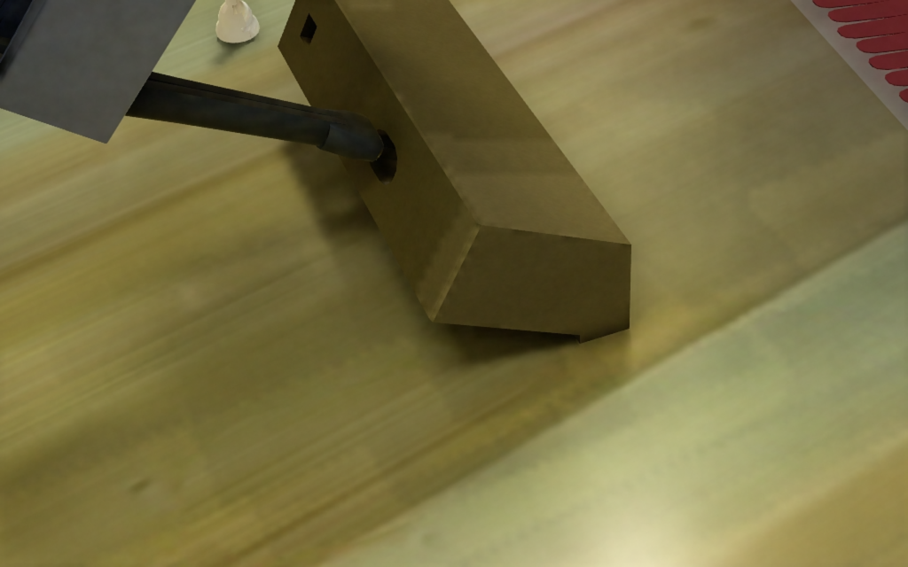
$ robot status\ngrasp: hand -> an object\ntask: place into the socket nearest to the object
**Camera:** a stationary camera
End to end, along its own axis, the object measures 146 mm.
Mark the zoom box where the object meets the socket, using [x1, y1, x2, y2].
[200, 20, 470, 290]
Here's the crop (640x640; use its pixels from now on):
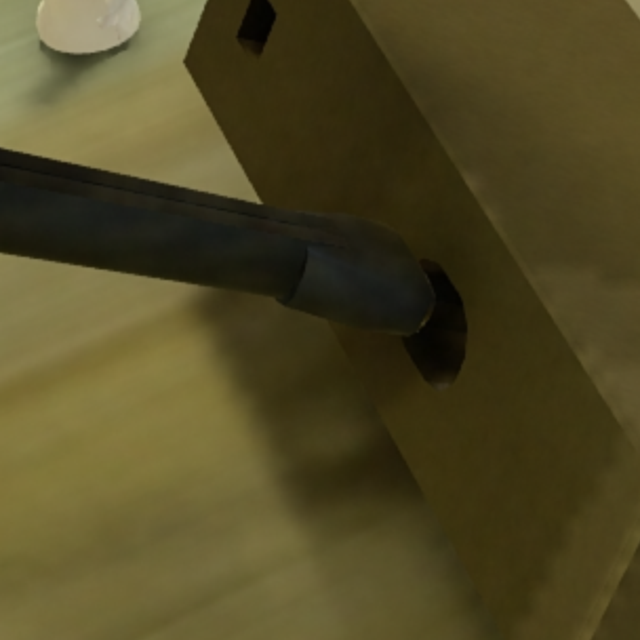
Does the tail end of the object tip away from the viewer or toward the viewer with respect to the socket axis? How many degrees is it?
toward, 1°
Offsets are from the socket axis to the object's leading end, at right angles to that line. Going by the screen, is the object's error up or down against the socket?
The error is up on the screen.
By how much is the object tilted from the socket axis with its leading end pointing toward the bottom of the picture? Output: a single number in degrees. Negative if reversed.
1
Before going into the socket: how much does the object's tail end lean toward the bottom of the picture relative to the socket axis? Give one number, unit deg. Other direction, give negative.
-1
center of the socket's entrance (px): (432, 322)
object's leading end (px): (412, 282)
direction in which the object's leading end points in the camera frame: [0.84, 0.10, 0.54]
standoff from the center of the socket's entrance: 2.9 mm
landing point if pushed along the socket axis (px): (441, 286)
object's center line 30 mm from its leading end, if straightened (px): (103, 232)
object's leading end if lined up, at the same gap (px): (404, 317)
